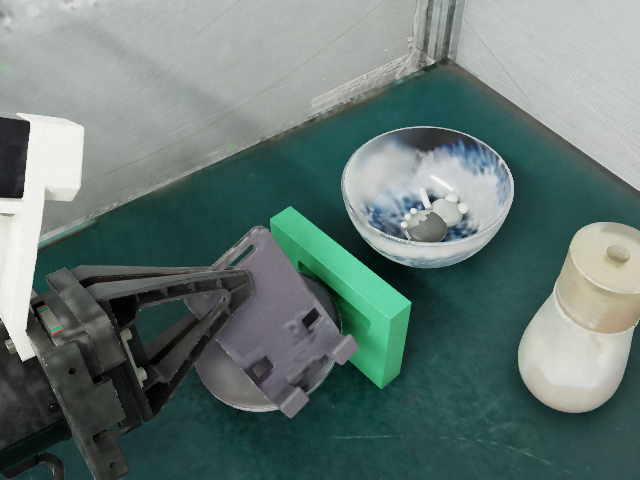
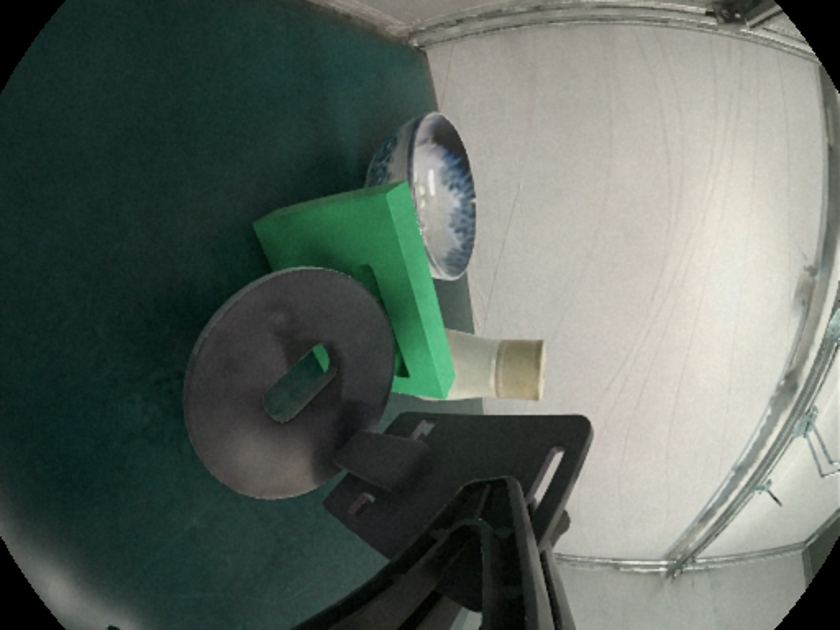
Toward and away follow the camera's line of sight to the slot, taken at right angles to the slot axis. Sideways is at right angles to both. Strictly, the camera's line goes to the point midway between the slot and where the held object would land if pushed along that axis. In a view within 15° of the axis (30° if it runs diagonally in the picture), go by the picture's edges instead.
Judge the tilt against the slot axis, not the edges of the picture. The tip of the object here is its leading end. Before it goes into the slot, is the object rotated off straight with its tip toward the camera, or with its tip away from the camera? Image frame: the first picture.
It's rotated with its tip toward the camera.

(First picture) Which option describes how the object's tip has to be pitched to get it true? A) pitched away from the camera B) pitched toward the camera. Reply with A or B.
A

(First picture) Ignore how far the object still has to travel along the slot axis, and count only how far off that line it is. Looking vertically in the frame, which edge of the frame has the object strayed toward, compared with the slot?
The top edge

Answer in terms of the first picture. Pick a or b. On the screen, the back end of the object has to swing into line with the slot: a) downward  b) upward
b

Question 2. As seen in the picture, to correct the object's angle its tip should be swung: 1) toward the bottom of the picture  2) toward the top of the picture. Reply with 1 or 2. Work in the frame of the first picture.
1
